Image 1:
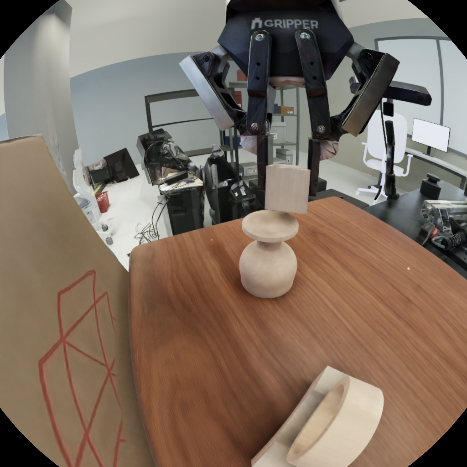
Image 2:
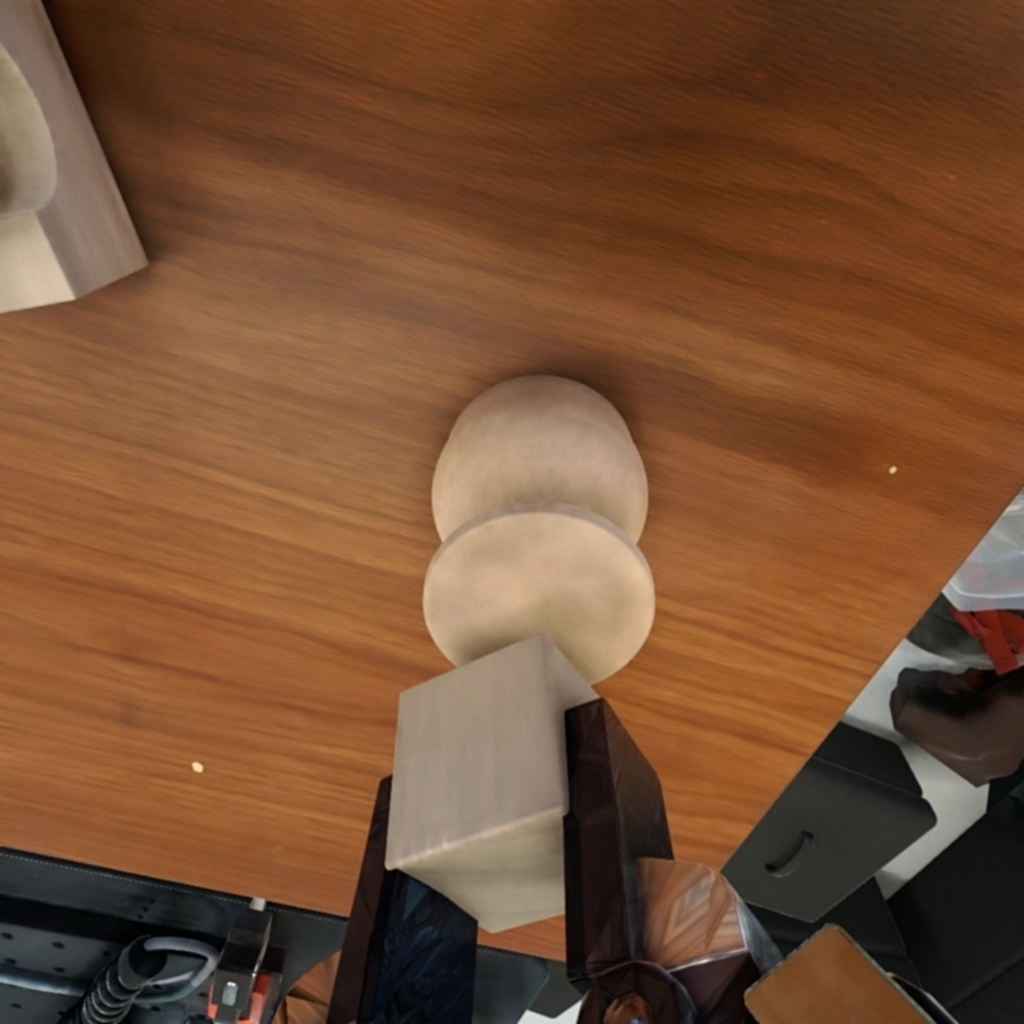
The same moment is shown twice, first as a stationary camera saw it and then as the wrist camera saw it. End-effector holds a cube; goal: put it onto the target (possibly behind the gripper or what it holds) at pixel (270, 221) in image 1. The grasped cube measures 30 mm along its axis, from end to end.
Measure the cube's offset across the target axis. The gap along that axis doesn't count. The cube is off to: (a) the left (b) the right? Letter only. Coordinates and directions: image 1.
b

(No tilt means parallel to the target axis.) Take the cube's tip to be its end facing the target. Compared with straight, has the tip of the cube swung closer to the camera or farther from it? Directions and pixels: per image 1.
closer

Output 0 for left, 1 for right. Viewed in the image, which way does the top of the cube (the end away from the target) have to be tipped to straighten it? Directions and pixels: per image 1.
0

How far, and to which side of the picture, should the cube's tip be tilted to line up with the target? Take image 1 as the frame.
2° to the right

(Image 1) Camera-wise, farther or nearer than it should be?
Farther

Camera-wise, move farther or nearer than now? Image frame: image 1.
Nearer

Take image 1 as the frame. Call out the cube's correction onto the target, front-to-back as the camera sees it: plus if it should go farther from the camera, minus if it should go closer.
-8 mm
